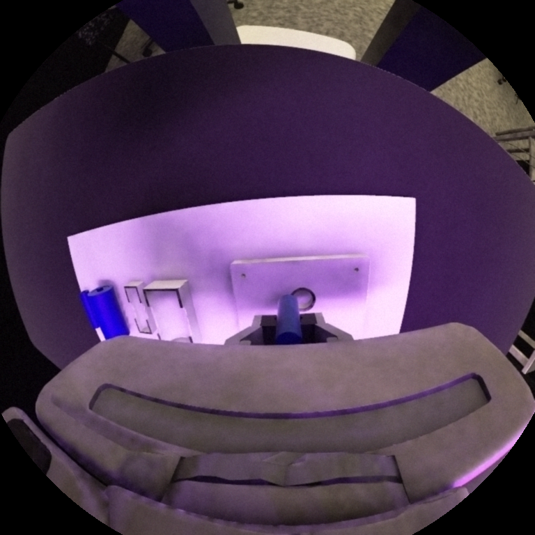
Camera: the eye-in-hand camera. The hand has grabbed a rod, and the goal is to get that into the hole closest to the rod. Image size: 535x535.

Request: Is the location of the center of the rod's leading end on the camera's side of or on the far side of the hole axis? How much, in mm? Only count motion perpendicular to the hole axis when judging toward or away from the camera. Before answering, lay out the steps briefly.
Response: Leading end at (288, 303), hole at (302, 300)
Gap along the axis ≈ 8.9 mm
Pushed straight in, it lands at (288, 298)
Its miss has a component of 3.2 px towards the camera
Scale that way ≈ 1.1 px/mm
Offset = 3.2 / 1.1 = 2.9 mm
Final answer: Camera's side, 2.9 mm

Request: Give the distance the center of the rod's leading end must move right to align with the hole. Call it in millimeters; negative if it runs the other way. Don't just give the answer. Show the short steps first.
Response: Leading end at (288, 303), hole at (302, 300)
Gap along the axis ≈ 8.9 mm
Pushed straight in, it lands at (288, 298)
Its miss has a component of 14.0 px left
Scale that way ≈ 1.24 px/mm
Offset = 14.0 / 1.24 = 11.3 mm
Final answer: 11.3

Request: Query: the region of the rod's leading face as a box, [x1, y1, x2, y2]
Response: [278, 294, 298, 311]

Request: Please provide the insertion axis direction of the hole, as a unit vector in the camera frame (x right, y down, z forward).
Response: [0.08, -0.31, 0.95]

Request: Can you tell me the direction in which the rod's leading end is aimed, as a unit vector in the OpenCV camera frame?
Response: [0.08, -0.31, 0.95]
